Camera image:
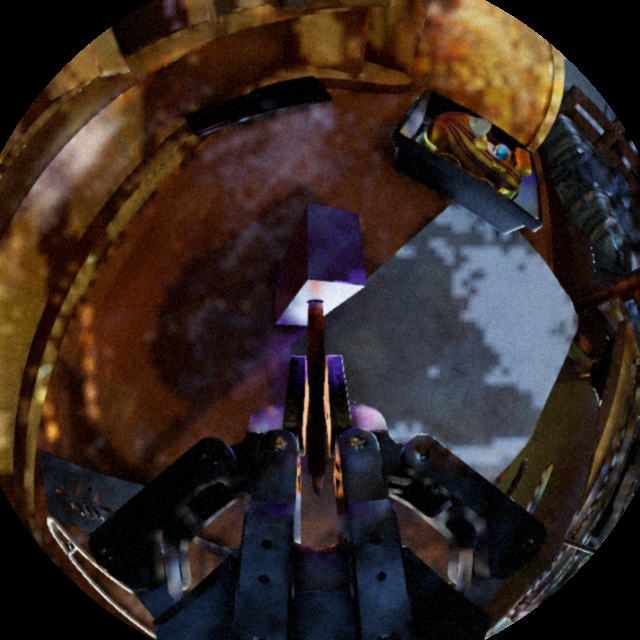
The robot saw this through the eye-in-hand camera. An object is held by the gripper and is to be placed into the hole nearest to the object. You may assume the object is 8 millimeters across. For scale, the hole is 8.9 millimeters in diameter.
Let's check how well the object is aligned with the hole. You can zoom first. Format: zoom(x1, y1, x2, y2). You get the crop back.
zoom(270, 270, 370, 370)
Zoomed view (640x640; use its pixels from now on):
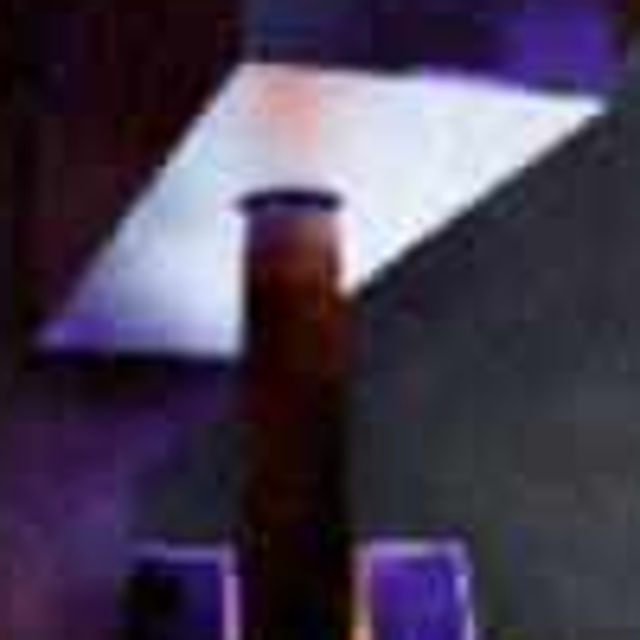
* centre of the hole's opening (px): (289, 204)
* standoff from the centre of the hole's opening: 2.2 mm
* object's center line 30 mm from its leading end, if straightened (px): (300, 614)

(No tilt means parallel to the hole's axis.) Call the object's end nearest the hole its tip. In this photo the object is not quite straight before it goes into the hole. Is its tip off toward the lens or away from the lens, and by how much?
Away from the lens, 5°
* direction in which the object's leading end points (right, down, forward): [-0.01, -0.95, 0.32]
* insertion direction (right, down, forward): [-0.02, -0.97, 0.23]
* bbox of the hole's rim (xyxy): [233, 186, 346, 220]
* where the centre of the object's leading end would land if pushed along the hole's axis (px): (291, 196)
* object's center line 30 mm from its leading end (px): (294, 610)
